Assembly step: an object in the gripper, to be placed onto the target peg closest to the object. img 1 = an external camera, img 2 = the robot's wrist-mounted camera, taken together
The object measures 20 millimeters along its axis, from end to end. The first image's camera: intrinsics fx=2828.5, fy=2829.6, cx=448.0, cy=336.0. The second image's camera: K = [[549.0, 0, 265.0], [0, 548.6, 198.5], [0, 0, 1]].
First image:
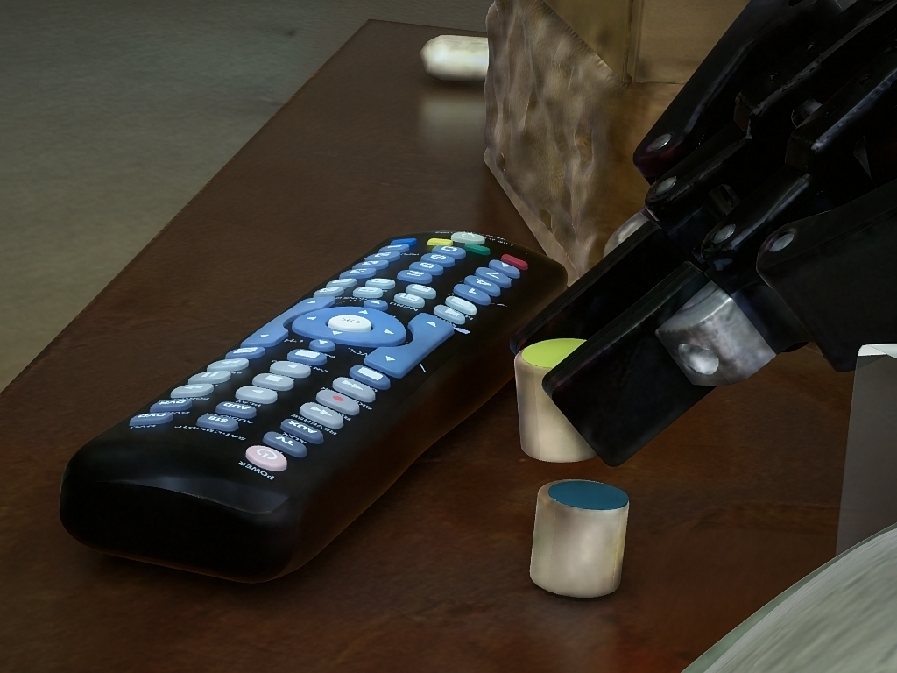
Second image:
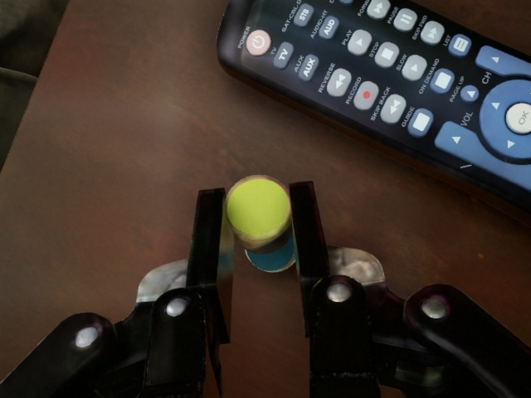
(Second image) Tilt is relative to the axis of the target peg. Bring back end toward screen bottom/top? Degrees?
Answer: Toward screen bottom, 10°
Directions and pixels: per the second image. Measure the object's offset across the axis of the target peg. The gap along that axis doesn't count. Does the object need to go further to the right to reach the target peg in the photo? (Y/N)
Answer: Y
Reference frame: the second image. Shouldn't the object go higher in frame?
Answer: No
